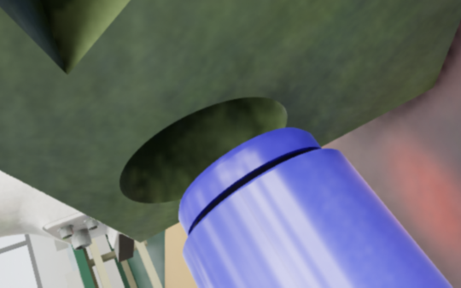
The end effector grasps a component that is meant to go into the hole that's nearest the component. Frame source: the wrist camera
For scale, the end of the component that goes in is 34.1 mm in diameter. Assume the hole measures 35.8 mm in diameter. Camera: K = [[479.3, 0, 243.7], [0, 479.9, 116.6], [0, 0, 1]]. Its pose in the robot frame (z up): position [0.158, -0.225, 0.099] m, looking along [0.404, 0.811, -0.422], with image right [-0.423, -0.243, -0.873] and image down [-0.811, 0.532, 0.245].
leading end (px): (241, 169)
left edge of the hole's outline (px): (125, 196)
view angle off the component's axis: 70°
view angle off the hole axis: 66°
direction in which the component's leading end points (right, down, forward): [-0.51, -0.75, 0.42]
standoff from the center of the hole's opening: 8.7 mm
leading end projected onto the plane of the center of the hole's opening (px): (221, 131)
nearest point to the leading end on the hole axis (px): (225, 192)

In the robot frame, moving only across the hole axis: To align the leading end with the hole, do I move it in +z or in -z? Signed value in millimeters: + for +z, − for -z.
1.4

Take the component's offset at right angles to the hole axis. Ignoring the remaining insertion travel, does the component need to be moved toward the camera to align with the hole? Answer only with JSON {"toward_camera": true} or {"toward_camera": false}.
{"toward_camera": false}

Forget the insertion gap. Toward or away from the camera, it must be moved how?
Away from the camera

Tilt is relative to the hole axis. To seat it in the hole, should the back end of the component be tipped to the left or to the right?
left

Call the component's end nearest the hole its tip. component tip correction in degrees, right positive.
5

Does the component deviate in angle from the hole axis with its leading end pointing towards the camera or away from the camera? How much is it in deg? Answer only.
towards, 1°

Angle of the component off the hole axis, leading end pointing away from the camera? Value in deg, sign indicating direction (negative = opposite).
-1

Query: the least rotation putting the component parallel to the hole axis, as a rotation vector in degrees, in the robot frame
[0, 5, -1]

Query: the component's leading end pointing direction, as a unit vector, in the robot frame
[0.99, 0.07, 0.09]
